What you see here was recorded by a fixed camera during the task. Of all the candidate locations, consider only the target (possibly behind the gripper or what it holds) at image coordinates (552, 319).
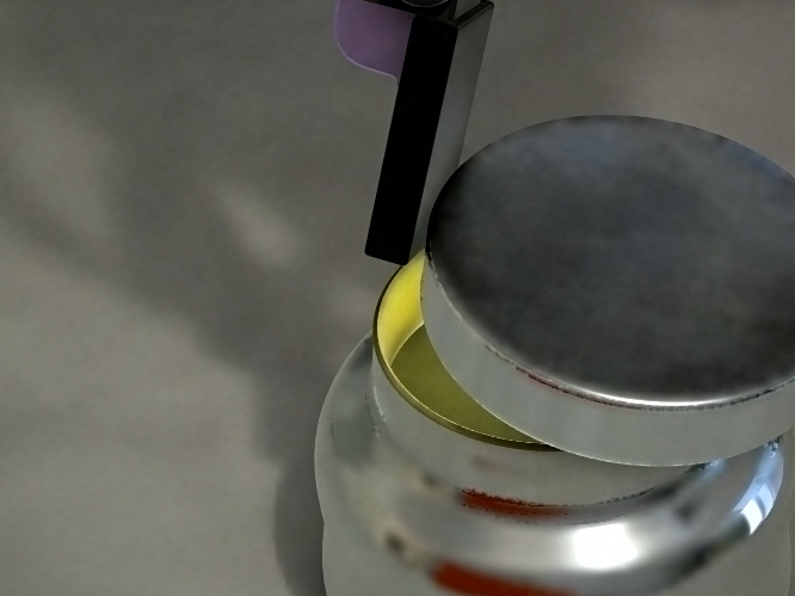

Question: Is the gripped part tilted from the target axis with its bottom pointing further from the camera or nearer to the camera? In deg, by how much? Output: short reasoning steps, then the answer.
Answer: Bottom at (627, 308)
10 mm back along its center line: (637, 260)
If it were straight, that would be at (629, 257)
The difference has a component of 2.5 px nearer to the camera
At about 4.27 px/mm, that's 2.5 / 4.27 = 0.6 mm
Its upper end leans asin(0.6 / 10) = 3° that way, so its bottom points further from the camera
=> Further, 3°
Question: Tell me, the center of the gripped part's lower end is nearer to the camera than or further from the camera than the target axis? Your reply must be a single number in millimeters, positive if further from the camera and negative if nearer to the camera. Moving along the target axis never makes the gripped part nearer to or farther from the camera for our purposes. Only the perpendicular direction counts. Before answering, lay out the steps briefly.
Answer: Bottom at (627, 308), target at (552, 319)
Gap along the axis ≈ 8.5 mm
Pushed straight on, it lands at (626, 349)
Its miss has a component of 28.9 px nearer to the camera
Scale that way ≈ 4.23 px/mm
Offset = 28.9 / 4.23 = 6.8 mm
=> -6.8
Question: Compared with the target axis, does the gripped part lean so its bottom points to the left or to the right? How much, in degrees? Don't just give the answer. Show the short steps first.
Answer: Bottom at (627, 308)
10 mm back along its center line: (637, 260)
If it were straight, that would be at (629, 257)
The difference has a component of 8.5 px to the right
At about 6.77 px/mm, that's 8.5 / 6.77 = 1.3 mm
Its upper end leans asin(1.3 / 10) = 7° that way, so its bottom points to the left
=> Left, 7°
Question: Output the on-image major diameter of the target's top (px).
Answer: 363 px
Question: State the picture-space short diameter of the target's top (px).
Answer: 239 px
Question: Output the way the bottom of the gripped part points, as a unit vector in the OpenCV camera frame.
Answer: [-0.04, 0.71, 0.70]
